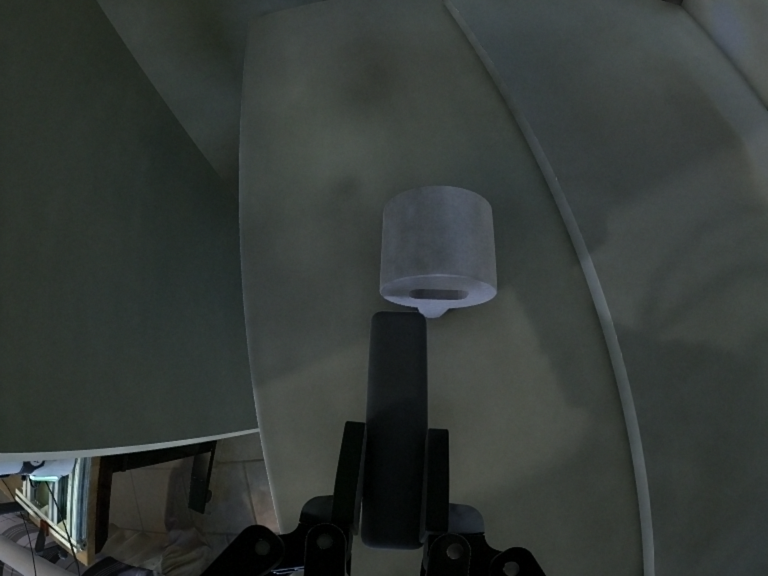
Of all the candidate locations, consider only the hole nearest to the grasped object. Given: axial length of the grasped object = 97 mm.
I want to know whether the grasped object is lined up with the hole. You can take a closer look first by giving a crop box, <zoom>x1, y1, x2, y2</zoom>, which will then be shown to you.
<zoom>210, 220, 520, 530</zoom>
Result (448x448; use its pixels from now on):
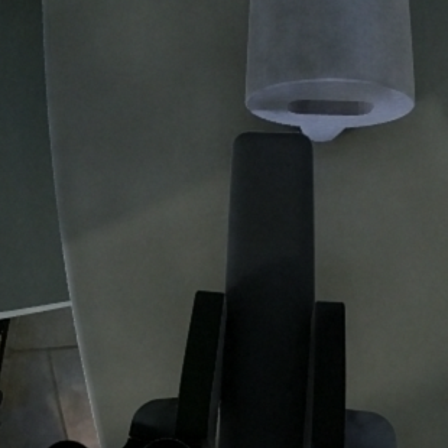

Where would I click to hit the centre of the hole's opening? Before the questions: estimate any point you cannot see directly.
(330, 108)

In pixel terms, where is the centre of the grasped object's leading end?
(272, 135)

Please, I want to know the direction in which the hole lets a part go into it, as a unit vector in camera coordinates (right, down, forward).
[0.04, -0.96, 0.29]

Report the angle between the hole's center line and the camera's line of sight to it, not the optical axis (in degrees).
74

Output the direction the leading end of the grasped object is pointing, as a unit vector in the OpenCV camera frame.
[0.03, -0.87, 0.49]

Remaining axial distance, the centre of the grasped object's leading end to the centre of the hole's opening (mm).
9.1 mm

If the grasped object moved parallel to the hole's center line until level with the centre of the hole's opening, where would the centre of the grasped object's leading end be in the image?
(273, 106)

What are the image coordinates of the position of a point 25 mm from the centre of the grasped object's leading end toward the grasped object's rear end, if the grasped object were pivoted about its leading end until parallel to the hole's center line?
(269, 219)

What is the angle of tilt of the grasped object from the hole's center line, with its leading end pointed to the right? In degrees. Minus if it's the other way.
-2

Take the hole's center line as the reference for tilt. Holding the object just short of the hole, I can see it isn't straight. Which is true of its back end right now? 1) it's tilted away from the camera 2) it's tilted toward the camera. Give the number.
2
